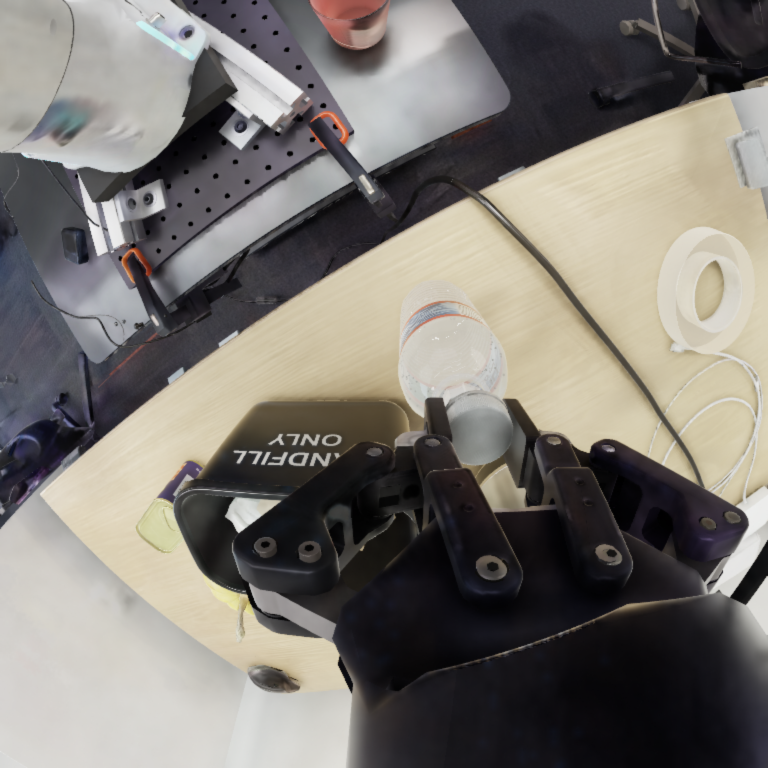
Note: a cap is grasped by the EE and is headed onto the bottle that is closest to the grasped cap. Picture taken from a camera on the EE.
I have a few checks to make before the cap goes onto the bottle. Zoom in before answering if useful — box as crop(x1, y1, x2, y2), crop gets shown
crop(390, 300, 560, 470)
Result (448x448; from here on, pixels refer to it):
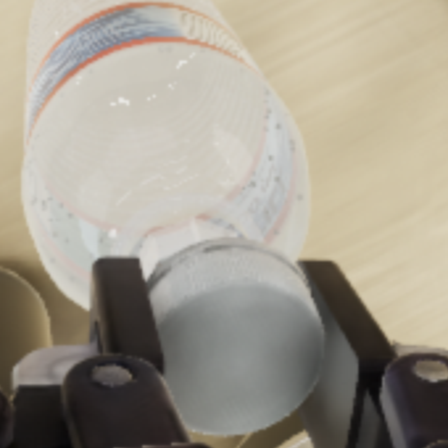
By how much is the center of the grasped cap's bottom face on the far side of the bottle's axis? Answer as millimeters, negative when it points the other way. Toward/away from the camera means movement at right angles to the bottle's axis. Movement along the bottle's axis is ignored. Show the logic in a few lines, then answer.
Leading end at (222, 320), bottle at (196, 294)
Gap along the axis ≈ 28.1 mm
Pushed straight on, it lands at (198, 240)
Its miss has a component of 51.5 px closer to the camera
Scale that way ≈ 4.88 px/mm
Offset = 51.5 / 4.88 = 10.6 mm
Answer: -10.6
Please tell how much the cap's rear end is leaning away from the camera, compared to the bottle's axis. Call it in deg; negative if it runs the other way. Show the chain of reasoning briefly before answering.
Leading end at (222, 320)
10 mm back along its center line: (233, 354)
If it were straight, that would be at (233, 355)
The difference has a component of 0.2 px closer to the camera
At about 5.69 px/mm, that's 0.2 / 5.69 = 0.0 mm
Its rear end leans asin(0.0 / 10) = 0° that way
Answer: 0
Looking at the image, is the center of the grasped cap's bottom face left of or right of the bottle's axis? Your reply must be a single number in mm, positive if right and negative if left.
3.1
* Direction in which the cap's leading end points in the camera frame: [0.04, -0.42, 0.91]
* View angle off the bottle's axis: 30°
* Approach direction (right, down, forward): [0.04, -0.42, 0.91]
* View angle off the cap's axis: 32°
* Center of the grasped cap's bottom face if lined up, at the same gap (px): (219, 380)
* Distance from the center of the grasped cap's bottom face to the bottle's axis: 11.0 mm
